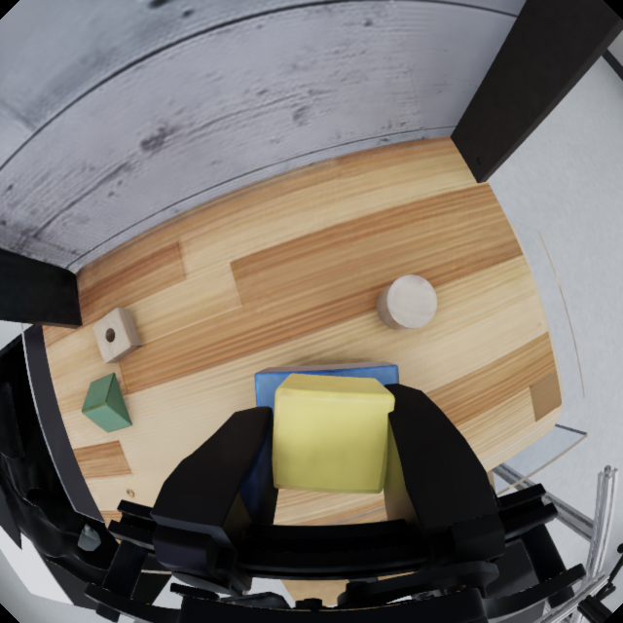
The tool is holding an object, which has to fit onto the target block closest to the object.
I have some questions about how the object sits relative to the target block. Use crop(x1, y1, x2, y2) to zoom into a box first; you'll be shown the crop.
crop(200, 300, 480, 580)
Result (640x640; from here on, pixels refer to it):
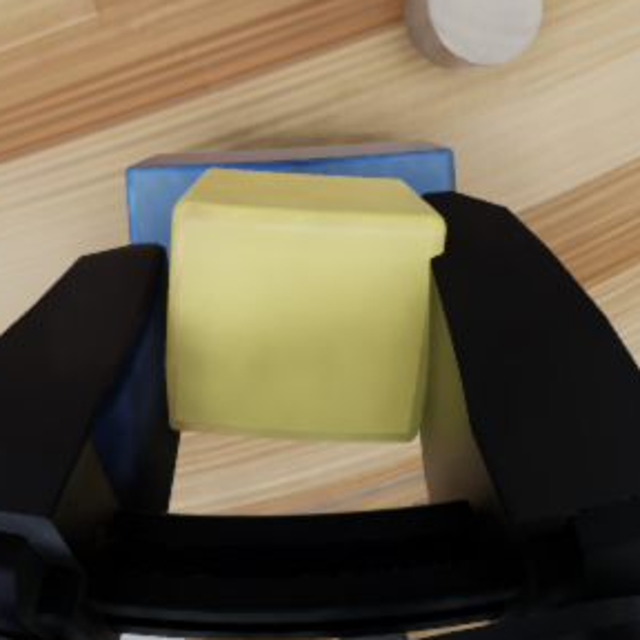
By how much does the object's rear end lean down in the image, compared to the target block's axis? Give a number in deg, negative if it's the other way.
1
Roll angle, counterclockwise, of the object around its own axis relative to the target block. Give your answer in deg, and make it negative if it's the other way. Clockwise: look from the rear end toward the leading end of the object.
-7
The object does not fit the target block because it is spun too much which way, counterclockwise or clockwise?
clockwise
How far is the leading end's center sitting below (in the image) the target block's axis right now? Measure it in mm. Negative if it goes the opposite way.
0.4
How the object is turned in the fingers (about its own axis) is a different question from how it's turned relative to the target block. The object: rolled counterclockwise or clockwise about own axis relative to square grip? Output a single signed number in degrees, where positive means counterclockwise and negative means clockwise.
-7
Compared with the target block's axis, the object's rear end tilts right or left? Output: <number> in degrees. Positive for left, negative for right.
1
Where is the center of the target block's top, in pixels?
(293, 238)
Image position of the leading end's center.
(298, 265)
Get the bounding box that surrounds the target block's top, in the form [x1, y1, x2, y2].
[122, 147, 459, 316]
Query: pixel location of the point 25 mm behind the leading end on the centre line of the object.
(300, 321)
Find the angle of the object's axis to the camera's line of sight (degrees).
16°
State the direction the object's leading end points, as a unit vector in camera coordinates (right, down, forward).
[0.05, 0.08, 1.00]
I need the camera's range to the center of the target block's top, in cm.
12.2 cm
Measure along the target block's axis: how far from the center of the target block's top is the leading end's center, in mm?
Hard to tell when looking along the axis: about 14 to 27 mm. A look from the side would settle it.
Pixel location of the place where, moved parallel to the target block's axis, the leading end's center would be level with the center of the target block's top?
(296, 240)
